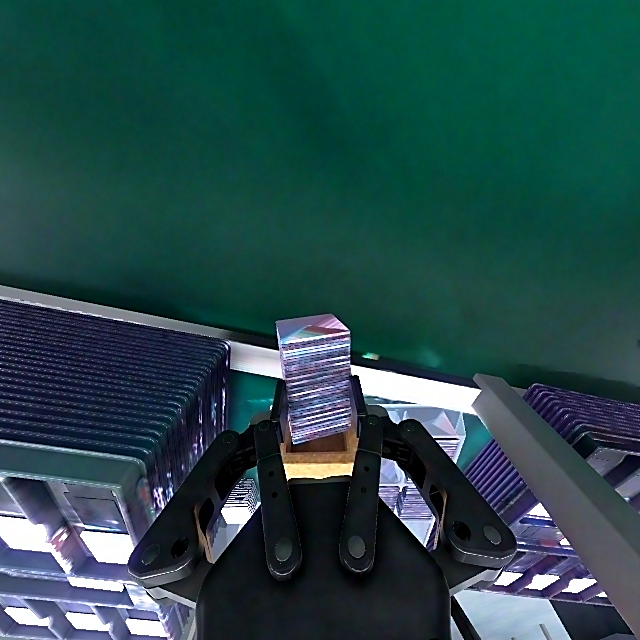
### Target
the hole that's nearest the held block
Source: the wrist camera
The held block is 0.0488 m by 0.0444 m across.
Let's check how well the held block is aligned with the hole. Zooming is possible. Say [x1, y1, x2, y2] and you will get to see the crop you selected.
[190, 280, 410, 500]
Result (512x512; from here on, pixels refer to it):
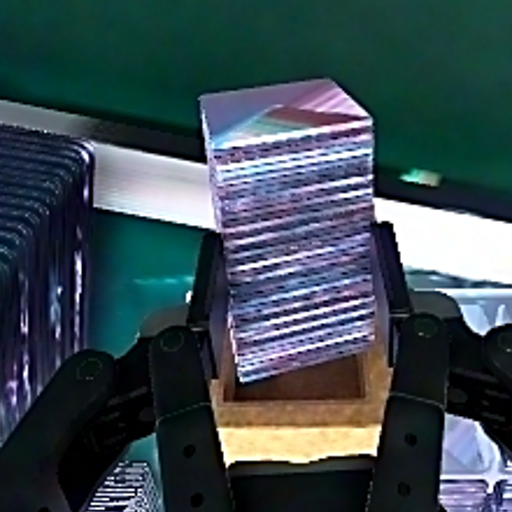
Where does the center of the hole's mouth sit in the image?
[295, 343]
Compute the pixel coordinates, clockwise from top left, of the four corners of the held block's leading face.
[223, 297], [336, 272], [376, 348], [240, 383]
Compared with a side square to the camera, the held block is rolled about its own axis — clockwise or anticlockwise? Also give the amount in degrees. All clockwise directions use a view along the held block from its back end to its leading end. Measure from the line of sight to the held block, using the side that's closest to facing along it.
11.4 deg anticlockwise
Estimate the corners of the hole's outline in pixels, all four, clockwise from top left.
[236, 298], [355, 295], [366, 399], [221, 402]
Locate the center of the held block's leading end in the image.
[294, 320]
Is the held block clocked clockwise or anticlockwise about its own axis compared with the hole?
Anticlockwise
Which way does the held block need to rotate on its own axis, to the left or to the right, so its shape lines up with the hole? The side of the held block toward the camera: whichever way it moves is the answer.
Left
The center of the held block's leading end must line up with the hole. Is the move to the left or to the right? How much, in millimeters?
0.3 mm left
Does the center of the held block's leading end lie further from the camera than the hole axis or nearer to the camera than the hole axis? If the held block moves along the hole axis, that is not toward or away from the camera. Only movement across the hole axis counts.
Further
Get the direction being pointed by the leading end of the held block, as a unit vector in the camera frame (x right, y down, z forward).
[0.05, 0.94, 0.33]
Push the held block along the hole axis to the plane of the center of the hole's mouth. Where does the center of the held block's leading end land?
[295, 333]
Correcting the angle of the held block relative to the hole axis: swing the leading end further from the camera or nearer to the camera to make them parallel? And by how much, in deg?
7.0 deg further
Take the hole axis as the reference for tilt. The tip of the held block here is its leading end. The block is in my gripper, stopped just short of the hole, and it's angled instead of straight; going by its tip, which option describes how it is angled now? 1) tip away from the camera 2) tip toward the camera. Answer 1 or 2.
2
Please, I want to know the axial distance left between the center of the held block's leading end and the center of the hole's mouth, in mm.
7.0
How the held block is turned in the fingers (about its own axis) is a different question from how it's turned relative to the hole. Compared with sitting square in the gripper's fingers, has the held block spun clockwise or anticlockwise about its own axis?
Anticlockwise
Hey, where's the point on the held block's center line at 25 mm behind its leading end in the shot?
[290, 266]
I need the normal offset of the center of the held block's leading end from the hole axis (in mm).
4.6
